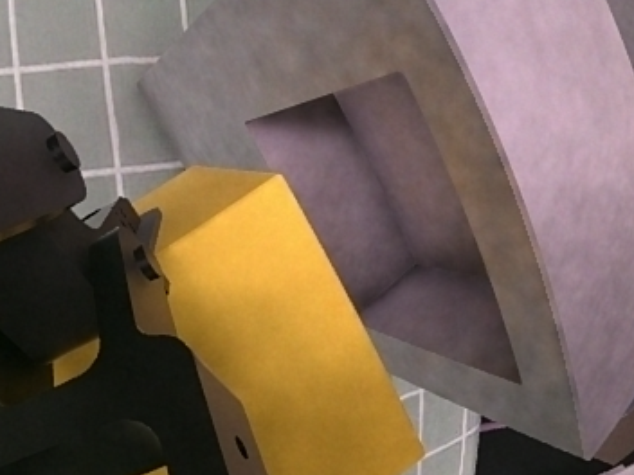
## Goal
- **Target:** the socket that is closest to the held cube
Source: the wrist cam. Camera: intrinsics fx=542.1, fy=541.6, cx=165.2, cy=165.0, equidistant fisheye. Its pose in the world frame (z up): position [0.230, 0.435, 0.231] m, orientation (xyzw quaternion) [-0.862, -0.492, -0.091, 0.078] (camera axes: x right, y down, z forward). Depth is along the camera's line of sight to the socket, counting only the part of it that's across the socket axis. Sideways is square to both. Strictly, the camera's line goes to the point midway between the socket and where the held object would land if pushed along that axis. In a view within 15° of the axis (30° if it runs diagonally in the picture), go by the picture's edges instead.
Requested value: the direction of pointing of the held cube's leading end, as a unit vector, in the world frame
[-0.02, 0.99, 0.11]
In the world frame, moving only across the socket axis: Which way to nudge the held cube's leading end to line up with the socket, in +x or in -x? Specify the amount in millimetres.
-x, 3 mm
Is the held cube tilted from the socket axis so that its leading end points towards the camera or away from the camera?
Towards
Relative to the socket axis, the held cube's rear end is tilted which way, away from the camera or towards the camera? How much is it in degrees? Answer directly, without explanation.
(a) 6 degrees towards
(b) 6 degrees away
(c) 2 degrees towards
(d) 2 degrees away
b
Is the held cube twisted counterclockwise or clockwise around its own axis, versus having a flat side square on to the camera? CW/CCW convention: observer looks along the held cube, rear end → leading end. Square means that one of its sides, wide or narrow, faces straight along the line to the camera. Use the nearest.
Clockwise
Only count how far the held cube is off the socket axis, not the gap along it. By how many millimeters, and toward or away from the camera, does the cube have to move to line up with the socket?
7 mm toward the camera.
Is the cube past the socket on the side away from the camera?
Yes
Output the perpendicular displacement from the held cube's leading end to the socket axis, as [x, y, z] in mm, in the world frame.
[-3.2, 0.0, 5.8]
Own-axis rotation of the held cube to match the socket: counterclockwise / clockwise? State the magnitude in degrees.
Counterclockwise, 1 degree
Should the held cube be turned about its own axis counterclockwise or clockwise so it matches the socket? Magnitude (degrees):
Counterclockwise, 1 degree
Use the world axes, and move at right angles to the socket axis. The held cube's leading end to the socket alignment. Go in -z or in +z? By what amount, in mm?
+z, 6 mm
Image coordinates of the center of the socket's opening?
[370, 235]
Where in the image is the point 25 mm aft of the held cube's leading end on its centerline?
[211, 351]
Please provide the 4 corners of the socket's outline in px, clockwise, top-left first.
[244, 122], [400, 69], [526, 386], [351, 322]
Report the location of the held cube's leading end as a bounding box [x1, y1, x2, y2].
[194, 164, 430, 457]
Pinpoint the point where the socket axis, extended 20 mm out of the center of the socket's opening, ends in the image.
[307, 283]
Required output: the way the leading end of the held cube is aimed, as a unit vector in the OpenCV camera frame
[0.84, -0.53, 0.12]
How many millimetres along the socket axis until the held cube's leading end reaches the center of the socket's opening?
21 mm
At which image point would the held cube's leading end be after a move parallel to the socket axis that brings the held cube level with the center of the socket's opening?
[362, 244]
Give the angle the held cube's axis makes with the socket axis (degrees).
6 degrees
